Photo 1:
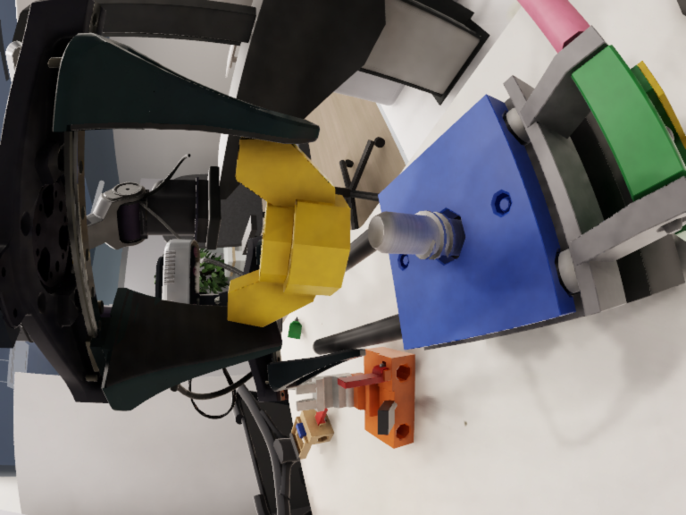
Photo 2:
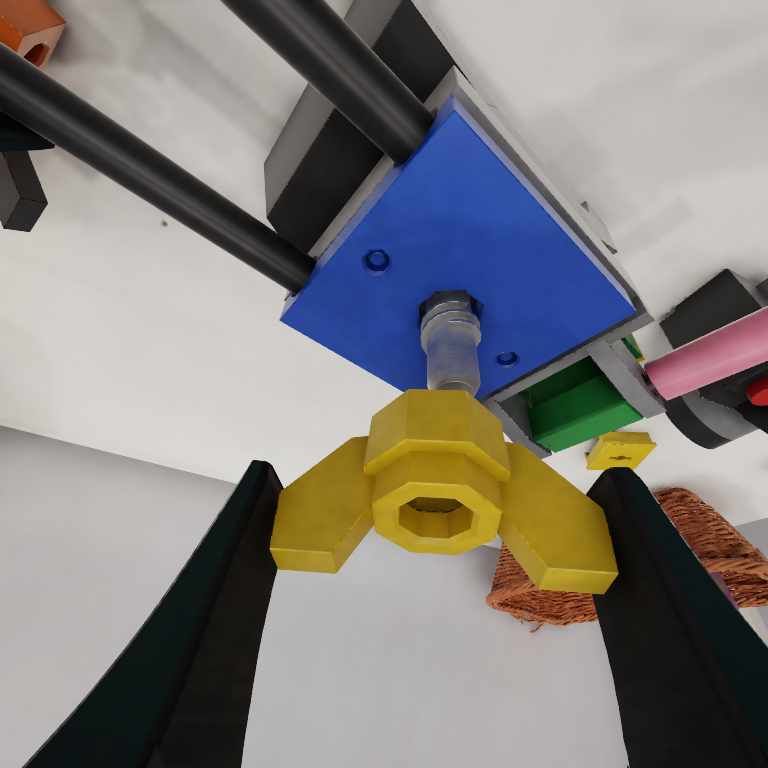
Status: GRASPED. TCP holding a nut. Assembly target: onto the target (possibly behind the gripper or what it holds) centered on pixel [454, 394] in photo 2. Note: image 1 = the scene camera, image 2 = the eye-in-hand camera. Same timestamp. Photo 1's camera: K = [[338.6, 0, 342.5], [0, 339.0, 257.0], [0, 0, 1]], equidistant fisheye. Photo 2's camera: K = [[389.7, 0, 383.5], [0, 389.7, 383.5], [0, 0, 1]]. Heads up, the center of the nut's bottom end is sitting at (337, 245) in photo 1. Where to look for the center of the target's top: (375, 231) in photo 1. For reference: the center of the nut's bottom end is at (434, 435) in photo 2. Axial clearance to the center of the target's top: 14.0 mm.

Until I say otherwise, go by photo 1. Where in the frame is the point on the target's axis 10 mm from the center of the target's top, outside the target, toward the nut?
(351, 230)
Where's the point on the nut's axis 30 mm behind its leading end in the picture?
(254, 237)
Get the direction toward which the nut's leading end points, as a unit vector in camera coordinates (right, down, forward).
[0.96, 0.09, 0.25]
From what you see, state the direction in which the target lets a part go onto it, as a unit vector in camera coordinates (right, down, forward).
[0.90, 0.02, 0.43]
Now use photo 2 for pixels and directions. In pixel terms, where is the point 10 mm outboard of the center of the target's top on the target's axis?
(456, 422)
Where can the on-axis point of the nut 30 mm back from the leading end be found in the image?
(435, 535)
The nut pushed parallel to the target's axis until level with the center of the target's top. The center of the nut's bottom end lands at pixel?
(433, 395)
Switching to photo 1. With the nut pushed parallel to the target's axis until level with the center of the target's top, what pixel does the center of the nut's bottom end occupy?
(371, 247)
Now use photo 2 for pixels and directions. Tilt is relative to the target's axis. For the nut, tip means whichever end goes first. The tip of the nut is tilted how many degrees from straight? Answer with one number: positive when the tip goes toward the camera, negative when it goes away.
-12°
